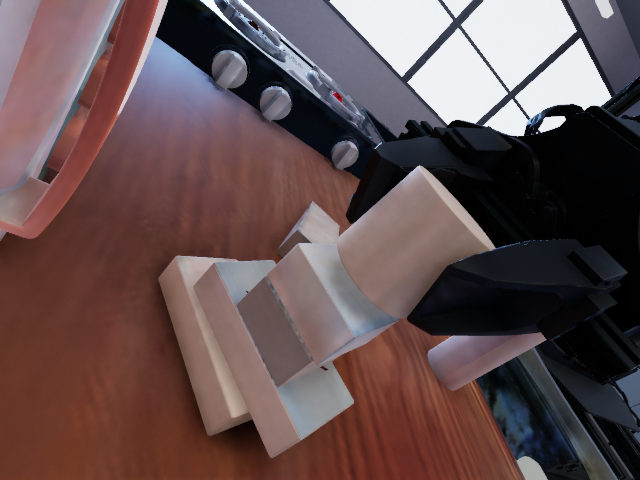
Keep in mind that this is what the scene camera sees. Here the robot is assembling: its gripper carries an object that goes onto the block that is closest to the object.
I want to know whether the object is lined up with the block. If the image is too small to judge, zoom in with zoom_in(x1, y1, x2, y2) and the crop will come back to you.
zoom_in(240, 120, 510, 390)
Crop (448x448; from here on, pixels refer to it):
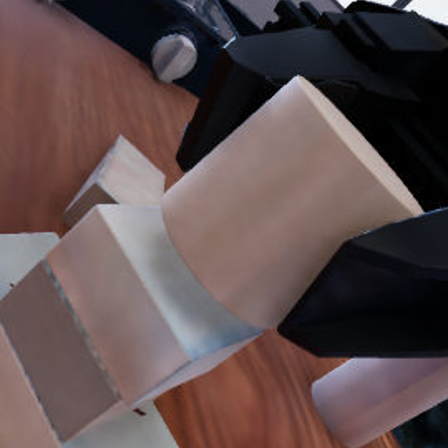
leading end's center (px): (220, 256)
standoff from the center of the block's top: 7.3 mm
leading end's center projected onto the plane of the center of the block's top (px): (191, 280)
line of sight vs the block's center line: 64 degrees
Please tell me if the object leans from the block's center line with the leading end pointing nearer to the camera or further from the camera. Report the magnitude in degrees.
2 degrees nearer
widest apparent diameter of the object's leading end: 173 px
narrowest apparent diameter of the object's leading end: 60 px
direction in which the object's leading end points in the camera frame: [-0.68, 0.62, 0.39]
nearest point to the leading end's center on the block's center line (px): (214, 247)
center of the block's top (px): (186, 270)
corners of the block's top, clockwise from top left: (95, 202), (181, 205), (267, 331), (192, 361)
